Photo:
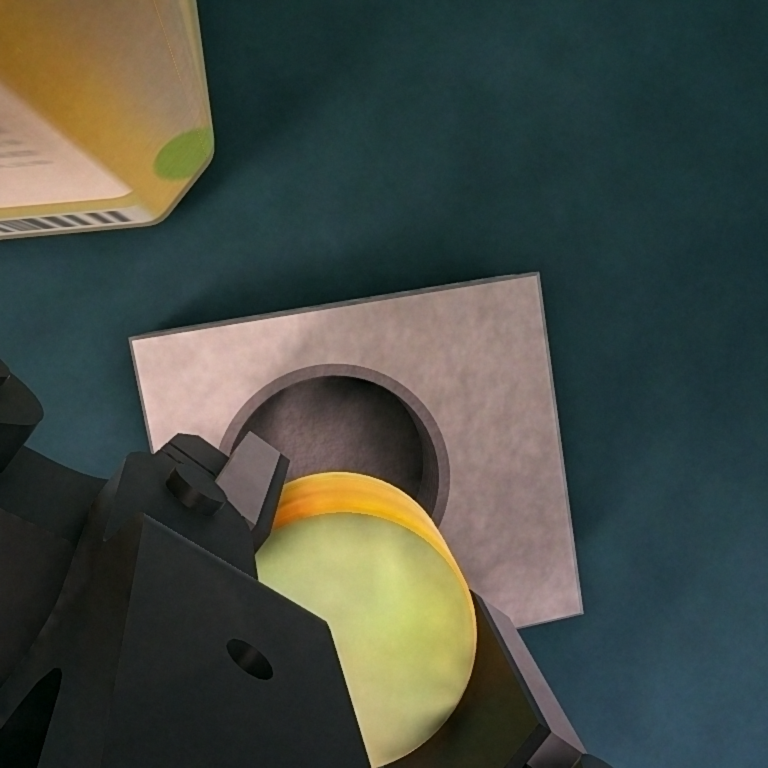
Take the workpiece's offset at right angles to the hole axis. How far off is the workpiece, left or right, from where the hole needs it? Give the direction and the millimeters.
4.7 mm left

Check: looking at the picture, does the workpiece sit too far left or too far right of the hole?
Too far left

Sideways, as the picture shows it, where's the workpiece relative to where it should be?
Too far left

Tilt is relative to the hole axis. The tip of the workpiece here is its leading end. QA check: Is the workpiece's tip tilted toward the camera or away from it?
The tip is tilted 2.3° away from the camera.

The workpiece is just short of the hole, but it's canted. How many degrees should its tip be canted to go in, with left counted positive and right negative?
+3.5°

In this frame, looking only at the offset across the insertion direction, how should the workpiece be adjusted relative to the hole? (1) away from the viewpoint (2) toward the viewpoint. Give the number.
2

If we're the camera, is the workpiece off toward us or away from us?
away from us
